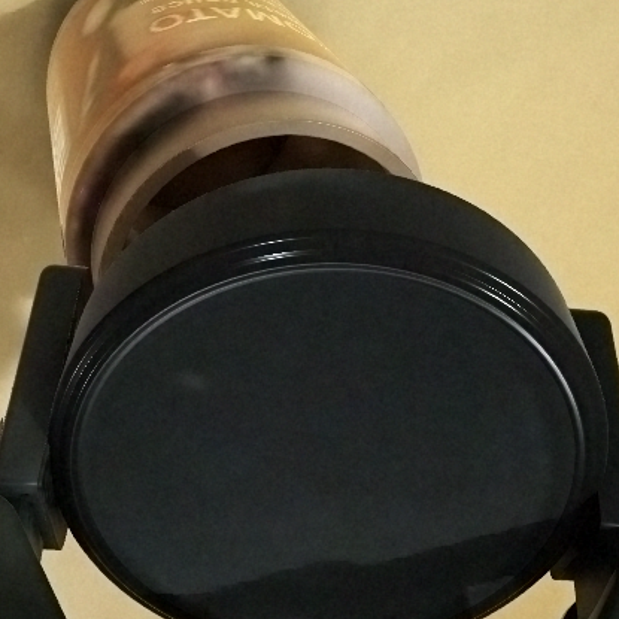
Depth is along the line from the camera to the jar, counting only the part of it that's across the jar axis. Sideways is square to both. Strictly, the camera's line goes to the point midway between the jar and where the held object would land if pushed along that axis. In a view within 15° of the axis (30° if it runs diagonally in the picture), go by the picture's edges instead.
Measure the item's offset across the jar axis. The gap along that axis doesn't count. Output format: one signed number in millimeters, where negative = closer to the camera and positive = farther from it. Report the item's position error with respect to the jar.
-5.5

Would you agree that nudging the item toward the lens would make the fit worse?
Yes

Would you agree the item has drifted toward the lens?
Yes

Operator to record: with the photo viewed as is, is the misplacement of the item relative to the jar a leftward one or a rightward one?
Leftward

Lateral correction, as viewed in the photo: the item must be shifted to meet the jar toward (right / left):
Right

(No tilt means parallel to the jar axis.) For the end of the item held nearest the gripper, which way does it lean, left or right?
left

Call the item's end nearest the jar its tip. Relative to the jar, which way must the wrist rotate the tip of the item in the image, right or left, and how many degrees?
Left, 14 degrees

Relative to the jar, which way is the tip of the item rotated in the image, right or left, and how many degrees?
Right, 14 degrees
